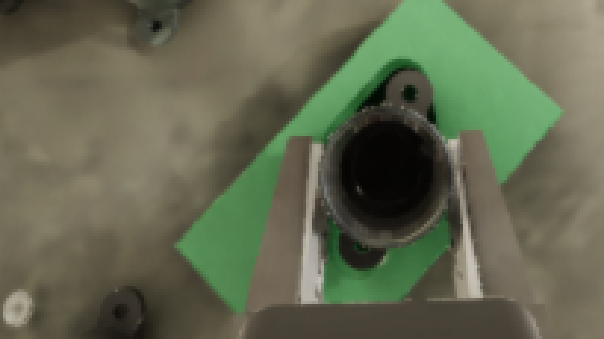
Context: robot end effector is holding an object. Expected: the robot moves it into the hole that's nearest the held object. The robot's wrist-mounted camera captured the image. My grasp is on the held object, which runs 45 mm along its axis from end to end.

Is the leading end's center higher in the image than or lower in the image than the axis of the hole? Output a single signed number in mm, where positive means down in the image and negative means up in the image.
0.1
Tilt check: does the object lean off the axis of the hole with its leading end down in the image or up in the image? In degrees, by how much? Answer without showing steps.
1° down
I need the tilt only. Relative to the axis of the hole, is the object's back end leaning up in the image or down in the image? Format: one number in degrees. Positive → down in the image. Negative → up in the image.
-1
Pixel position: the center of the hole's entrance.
(380, 165)
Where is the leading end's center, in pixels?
(386, 166)
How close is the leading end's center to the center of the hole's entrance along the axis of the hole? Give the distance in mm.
Can't tell exactly from nearly end-on: about 0 to 11 mm. A look from the side would settle it.
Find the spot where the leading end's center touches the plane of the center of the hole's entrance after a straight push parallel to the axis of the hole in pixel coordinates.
(387, 165)
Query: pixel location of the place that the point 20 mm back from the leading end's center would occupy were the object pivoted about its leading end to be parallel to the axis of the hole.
(380, 172)
